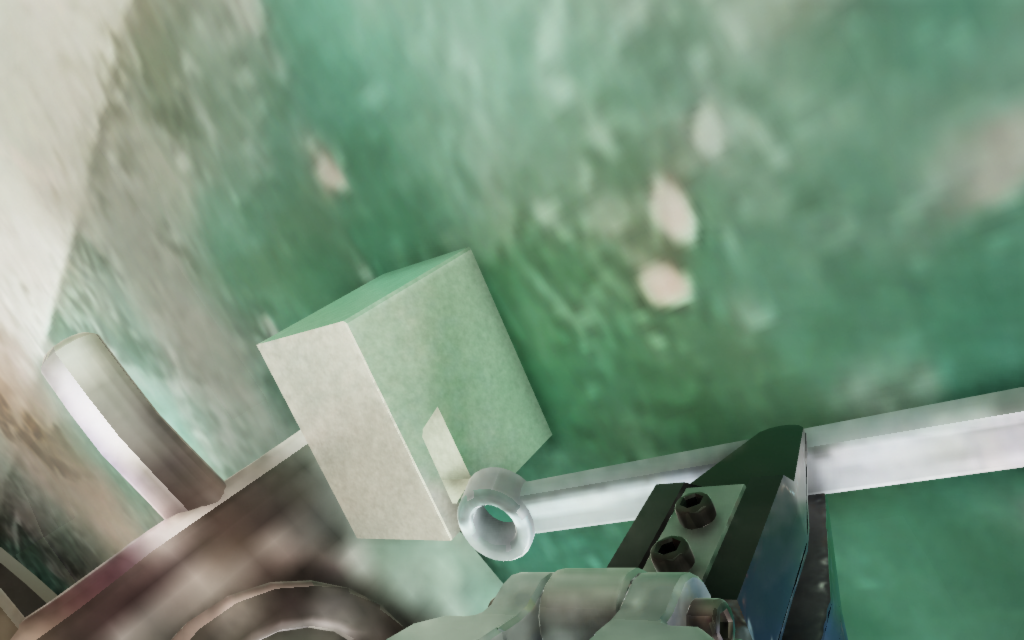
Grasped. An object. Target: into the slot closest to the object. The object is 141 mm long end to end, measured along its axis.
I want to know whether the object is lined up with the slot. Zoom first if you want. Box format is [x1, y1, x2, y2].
[340, 300, 680, 640]
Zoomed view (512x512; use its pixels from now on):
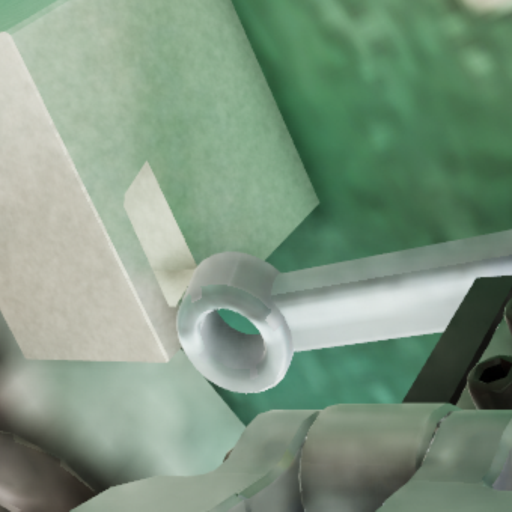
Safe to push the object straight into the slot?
Not yet. Tilt the object's rear end 7 deg down in the image and 11 deg towards the camera, pivoting on its leading end. Move the object 14.9 mm up in the image and 3.5 mm towards the camera. Then slide it straight in.
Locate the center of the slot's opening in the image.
(159, 235)
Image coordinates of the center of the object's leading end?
(187, 334)
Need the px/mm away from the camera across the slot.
4.8
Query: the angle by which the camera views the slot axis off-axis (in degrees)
44
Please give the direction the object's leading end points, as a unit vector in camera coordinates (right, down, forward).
[-0.85, 0.25, 0.47]
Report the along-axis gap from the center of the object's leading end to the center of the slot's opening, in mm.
2.1
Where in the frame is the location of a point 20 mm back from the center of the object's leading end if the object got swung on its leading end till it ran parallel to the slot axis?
(288, 334)
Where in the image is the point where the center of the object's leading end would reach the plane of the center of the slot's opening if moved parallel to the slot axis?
(177, 334)
